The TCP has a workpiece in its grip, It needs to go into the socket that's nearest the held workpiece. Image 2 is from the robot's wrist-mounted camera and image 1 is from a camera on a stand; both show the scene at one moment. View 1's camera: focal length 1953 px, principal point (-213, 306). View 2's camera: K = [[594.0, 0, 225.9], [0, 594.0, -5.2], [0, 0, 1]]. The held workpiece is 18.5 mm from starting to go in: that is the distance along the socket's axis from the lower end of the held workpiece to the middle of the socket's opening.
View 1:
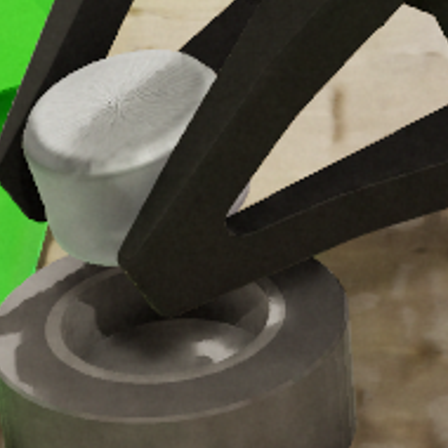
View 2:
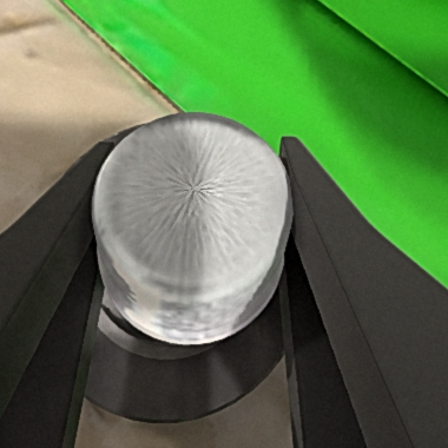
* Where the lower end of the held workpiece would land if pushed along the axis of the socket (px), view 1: (162, 300)

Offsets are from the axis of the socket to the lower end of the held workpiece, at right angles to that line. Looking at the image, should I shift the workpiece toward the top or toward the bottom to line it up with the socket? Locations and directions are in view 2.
Shift it toward the top of the image.

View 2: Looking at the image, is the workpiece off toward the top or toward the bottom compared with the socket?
It's off toward the bottom of the image.
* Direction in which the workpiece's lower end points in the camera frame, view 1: [0.37, 0.74, 0.55]

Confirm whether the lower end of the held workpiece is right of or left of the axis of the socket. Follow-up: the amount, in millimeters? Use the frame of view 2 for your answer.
Right, 4 mm

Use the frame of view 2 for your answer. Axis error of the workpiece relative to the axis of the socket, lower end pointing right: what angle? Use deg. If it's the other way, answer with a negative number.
1

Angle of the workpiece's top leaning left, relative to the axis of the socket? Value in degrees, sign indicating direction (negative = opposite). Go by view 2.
1
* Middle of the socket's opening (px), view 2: (171, 250)
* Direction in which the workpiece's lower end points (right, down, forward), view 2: [-0.05, 0.73, 0.68]
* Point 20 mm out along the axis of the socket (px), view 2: (170, 223)
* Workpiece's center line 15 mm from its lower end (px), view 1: (122, 121)
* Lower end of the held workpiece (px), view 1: (149, 199)
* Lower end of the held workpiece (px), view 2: (192, 242)
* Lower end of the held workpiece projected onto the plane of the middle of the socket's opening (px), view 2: (190, 265)

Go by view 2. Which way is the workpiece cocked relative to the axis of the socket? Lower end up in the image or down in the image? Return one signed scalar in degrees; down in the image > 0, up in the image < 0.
12

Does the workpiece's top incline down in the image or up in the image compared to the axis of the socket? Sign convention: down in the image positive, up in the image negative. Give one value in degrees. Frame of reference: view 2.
-12
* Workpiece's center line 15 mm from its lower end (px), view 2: (193, 198)
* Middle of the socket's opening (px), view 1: (163, 316)

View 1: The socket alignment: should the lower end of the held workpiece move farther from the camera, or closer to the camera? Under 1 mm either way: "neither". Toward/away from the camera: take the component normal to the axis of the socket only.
Closer

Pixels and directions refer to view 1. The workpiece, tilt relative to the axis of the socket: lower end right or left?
Right
